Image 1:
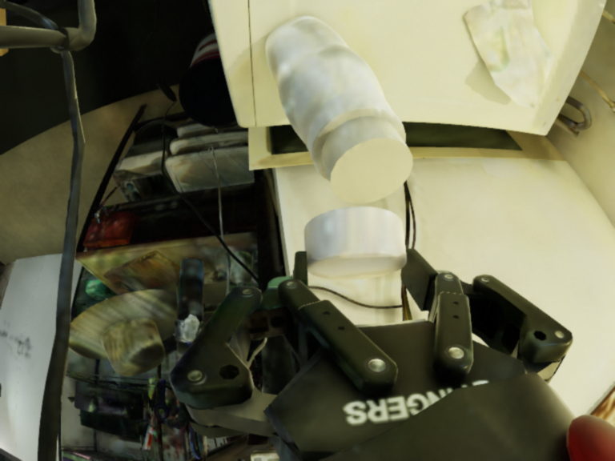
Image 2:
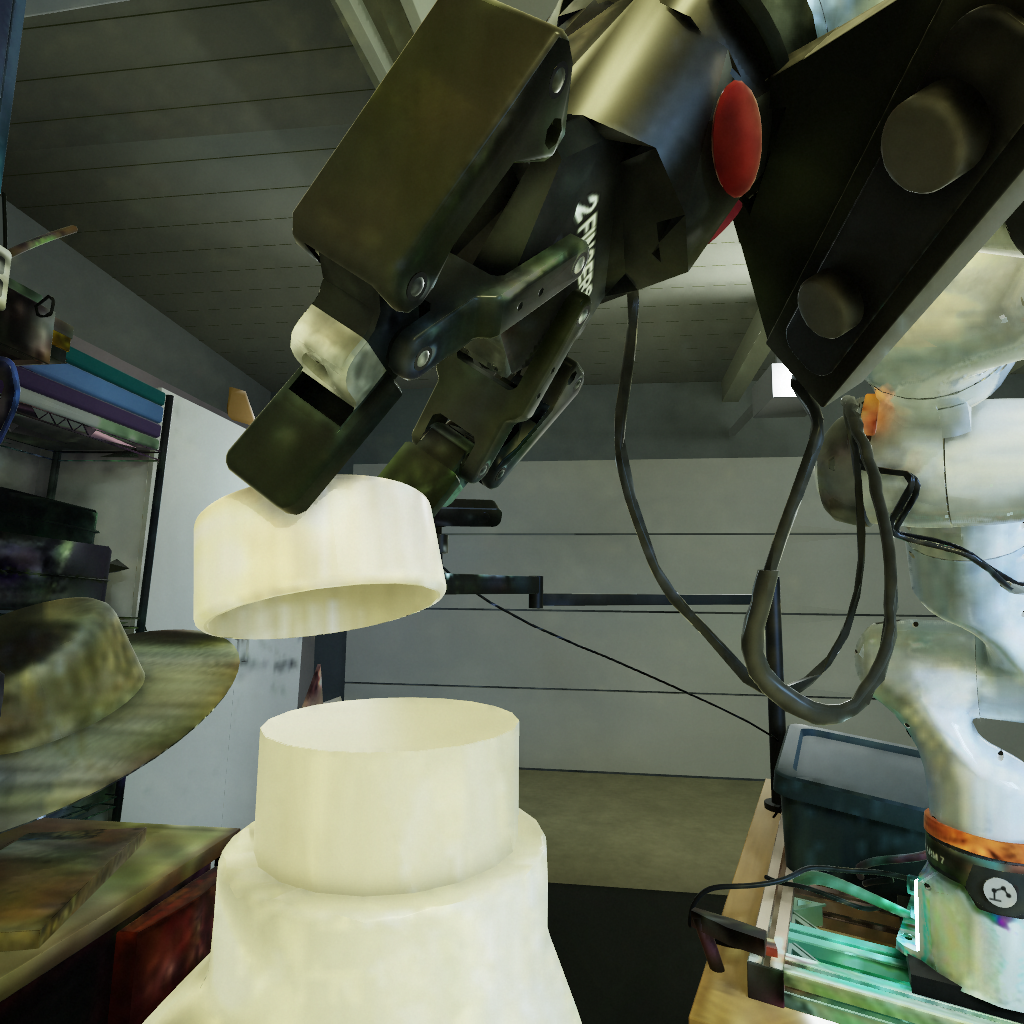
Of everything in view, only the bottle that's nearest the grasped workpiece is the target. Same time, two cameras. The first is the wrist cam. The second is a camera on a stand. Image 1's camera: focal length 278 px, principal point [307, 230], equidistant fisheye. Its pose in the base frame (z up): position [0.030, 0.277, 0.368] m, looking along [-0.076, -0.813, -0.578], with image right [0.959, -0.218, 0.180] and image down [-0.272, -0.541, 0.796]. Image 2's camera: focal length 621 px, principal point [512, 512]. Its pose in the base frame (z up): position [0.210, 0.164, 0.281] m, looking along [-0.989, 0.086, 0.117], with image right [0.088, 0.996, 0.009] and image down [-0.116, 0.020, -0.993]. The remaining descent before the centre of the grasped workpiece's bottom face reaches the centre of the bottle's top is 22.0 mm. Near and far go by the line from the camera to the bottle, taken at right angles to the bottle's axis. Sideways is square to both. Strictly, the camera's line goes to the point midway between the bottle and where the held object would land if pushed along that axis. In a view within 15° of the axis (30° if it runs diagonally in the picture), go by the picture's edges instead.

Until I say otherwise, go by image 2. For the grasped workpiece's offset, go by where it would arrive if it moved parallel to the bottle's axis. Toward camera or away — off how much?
24 mm away from the camera.

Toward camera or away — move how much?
24 mm toward the camera.

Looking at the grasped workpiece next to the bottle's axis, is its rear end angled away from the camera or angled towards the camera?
Away

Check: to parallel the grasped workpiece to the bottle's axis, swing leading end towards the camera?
No

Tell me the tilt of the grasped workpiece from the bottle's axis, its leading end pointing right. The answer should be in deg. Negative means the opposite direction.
9

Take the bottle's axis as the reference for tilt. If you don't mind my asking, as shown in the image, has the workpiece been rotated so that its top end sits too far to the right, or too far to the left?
Its top end sits 9° too far to the left.
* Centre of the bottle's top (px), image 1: [373, 173]
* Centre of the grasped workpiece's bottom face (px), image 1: [353, 228]
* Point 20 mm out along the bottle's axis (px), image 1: [384, 197]
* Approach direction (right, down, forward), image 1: [-0.18, -0.80, 0.58]
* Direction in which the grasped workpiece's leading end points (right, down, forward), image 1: [-0.01, -0.92, 0.39]
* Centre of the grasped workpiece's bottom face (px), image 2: [328, 614]
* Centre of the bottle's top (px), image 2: [394, 719]
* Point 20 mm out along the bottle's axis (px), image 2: [397, 628]
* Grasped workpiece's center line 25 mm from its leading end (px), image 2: [319, 523]
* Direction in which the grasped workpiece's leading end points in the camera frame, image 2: [0.19, 0.93, -0.30]
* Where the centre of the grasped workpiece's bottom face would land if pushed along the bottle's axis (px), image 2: [324, 702]
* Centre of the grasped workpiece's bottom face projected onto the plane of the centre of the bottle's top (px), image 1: [344, 202]

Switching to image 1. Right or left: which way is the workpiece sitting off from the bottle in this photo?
left

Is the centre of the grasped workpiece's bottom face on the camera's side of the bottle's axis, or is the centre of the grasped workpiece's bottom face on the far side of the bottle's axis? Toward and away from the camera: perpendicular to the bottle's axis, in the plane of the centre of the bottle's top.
Far side

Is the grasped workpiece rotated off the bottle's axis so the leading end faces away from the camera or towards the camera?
Towards
